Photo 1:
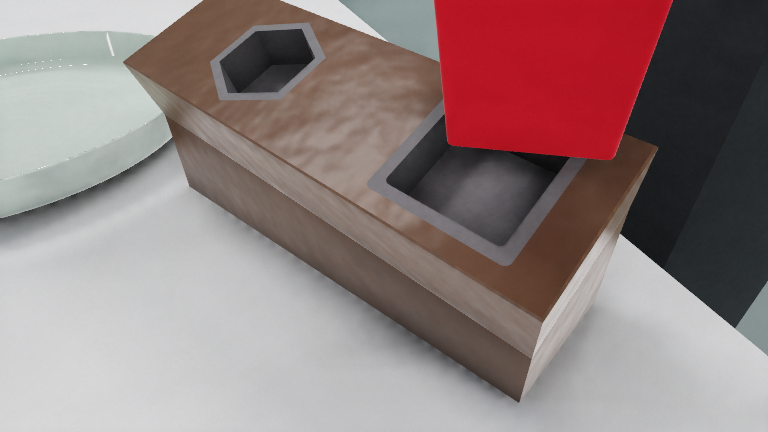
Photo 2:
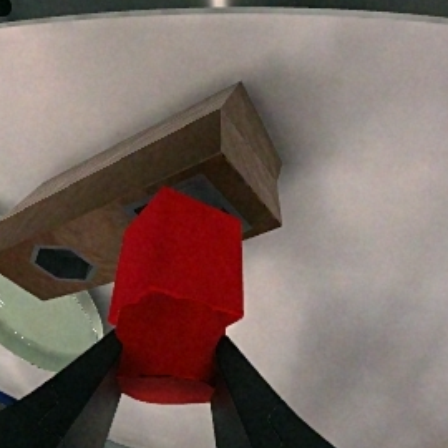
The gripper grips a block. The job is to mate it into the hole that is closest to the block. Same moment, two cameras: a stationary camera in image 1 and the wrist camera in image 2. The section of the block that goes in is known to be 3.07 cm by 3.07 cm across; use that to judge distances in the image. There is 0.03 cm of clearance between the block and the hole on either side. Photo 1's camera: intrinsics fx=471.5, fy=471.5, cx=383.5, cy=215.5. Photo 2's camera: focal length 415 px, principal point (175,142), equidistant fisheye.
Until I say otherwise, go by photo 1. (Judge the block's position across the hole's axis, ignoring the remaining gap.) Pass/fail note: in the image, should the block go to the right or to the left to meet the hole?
To the left
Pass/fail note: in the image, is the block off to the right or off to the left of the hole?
Off to the right
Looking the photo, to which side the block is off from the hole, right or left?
Right
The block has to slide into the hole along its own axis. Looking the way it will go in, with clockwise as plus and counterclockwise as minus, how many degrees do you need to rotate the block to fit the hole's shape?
+24°
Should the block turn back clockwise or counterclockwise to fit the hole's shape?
clockwise
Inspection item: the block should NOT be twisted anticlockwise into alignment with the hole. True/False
True
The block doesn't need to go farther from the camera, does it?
No, it doesn't.
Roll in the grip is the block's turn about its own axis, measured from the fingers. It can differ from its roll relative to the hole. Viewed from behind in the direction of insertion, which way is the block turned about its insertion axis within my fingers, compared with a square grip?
Clockwise
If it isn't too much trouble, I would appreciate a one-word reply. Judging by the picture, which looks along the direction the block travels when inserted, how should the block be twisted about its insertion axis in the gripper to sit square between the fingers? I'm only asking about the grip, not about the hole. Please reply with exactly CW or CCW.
CCW
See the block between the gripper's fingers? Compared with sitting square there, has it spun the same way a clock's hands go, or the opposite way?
It has spun the same way as a clock's hands, by 29°.
